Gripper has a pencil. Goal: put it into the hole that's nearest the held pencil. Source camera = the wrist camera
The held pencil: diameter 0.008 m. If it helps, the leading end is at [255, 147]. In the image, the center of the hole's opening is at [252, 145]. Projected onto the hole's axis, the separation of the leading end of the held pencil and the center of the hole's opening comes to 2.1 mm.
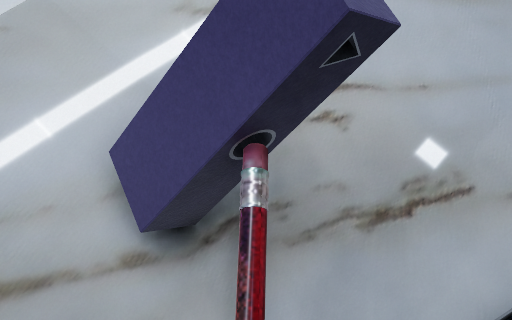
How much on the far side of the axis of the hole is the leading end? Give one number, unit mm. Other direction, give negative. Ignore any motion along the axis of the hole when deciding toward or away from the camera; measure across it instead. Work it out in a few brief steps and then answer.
Leading end at [255, 147], hole at [252, 145]
Gap along the axis ≈ 2.1 mm
Pushed straight in, it lands at [252, 141]
Its miss has a component of 2.9 px closer to the camera
Scale that way ≈ 1.39 px/mm
Offset = 2.9 / 1.39 = 2.1 mm
Final answer: -2.1
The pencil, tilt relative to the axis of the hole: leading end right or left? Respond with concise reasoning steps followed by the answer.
Leading end at [255, 147]
30 mm back along its center line: [252, 249]
If it were straight, that would be at [303, 238]
The difference has a component of 50.0 px left
At about 3.76 px/mm, that's 50.0 / 3.76 = 13.3 mm
Its rear end leans asin(13.3 / 30) = 26° that way, so its leading end points right
Final answer: Right
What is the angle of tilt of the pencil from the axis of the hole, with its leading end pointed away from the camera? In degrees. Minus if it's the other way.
+6
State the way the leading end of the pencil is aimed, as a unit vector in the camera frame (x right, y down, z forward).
[0.03, -0.91, 0.42]
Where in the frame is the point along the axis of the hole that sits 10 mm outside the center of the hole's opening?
[267, 173]
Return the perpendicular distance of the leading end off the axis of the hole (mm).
2.2
